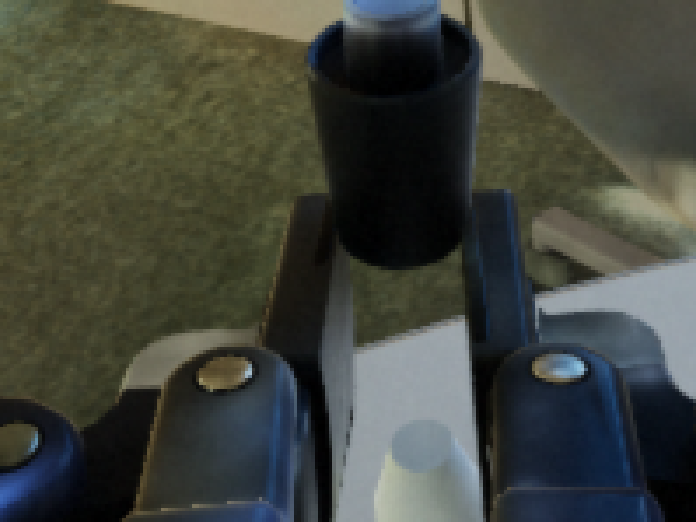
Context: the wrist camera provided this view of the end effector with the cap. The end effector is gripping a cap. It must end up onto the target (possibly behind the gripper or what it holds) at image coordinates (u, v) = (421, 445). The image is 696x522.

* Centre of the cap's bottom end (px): (402,226)
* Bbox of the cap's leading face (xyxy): [335, 184, 469, 271]
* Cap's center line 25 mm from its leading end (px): (393,40)
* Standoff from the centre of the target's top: 33 mm
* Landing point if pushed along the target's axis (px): (431,421)
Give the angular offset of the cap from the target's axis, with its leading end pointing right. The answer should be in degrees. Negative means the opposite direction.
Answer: -4
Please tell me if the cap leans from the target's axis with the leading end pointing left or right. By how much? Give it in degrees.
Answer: Left, 4°
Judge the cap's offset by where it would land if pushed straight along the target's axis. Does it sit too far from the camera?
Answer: Yes.
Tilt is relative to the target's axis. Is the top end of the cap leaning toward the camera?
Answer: No
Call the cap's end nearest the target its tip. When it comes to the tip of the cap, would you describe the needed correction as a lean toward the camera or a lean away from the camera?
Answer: Away
